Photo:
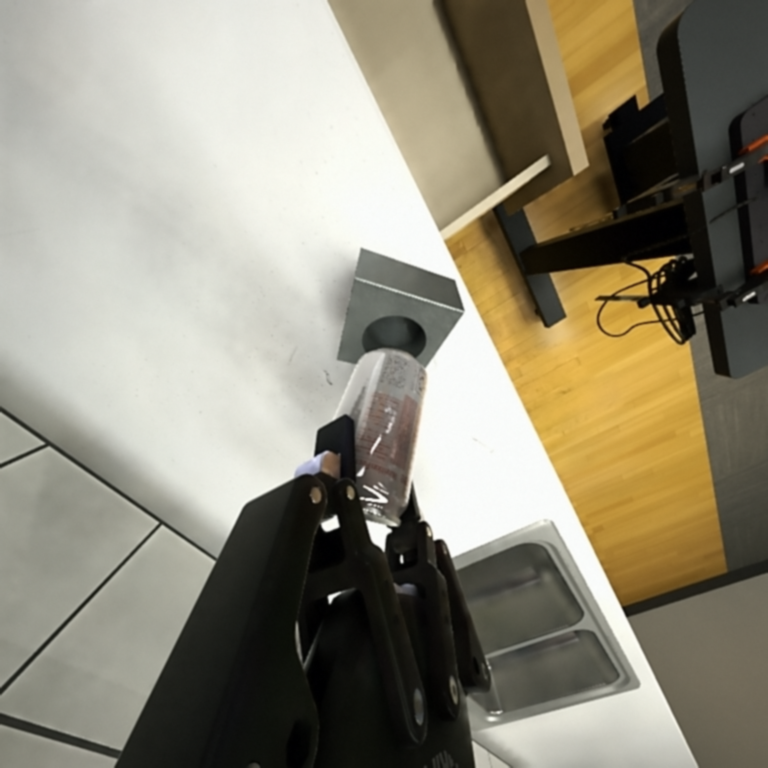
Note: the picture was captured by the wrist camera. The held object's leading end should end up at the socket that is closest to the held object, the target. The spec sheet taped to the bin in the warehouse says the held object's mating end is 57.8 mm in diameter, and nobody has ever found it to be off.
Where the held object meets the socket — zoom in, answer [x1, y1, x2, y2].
[270, 300, 540, 570]
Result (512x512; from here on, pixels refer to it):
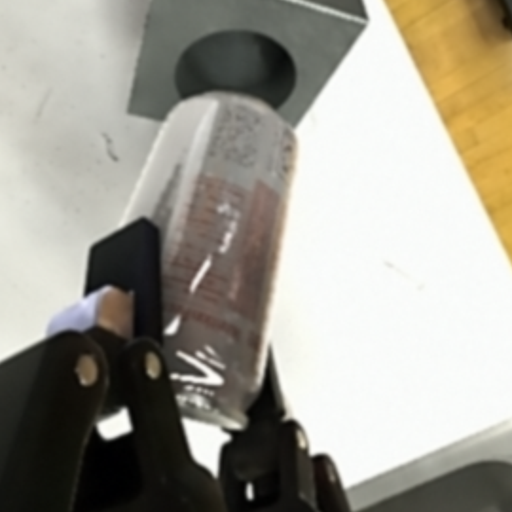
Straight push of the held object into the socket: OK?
No. Swing the held object's back end 13° right, pivoting on its leading end. Shift the held object 4.6 mm away from the camera. Then guide it straight in.
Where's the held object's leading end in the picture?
(235, 130)
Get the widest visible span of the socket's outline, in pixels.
122
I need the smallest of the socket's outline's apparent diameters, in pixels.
92
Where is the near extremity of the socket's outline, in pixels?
(234, 29)
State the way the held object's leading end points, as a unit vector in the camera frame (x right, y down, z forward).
[0.25, -0.79, 0.57]
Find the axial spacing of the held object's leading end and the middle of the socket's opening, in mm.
35.7
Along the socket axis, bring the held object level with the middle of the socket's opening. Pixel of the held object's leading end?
(235, 73)
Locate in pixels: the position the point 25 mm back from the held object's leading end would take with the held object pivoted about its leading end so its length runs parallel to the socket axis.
(235, 178)
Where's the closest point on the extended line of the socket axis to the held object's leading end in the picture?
(235, 137)
